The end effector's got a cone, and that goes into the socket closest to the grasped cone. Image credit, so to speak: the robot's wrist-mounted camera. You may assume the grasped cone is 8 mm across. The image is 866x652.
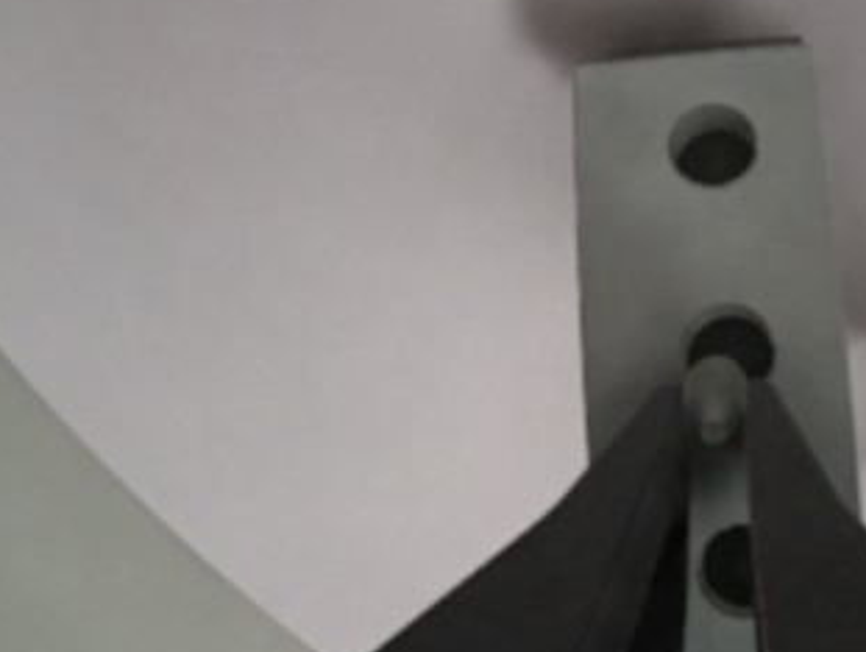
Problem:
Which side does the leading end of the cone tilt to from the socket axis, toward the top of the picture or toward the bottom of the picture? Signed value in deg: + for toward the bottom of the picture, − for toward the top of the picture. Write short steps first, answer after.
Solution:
Leading end at [716, 384]
10 mm back along its center line: [714, 412]
If it were straight, that would be at [711, 376]
The difference has a component of 35.0 px toward the bottom of the picture
At about 8.39 px/mm, that's 35.0 / 8.39 = 4.2 mm
Its rear end leans asin(4.2 / 10) = 25° that way, so its leading end points toward the top of the picture
Final answer: -25
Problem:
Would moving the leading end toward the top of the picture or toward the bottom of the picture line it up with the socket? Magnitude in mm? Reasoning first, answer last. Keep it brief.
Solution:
Leading end at [716, 384], socket at [727, 350]
Gap along the axis ≈ 1.6 mm
Pushed straight in, it lands at [717, 385]
Its miss has a component of 35.7 px toward the bottom of the picture
Scale that way ≈ 7.47 px/mm
Offset = 35.7 / 7.47 = 4.8 mm
Final answer: Up, 4.8 mm
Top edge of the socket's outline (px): [727, 302]
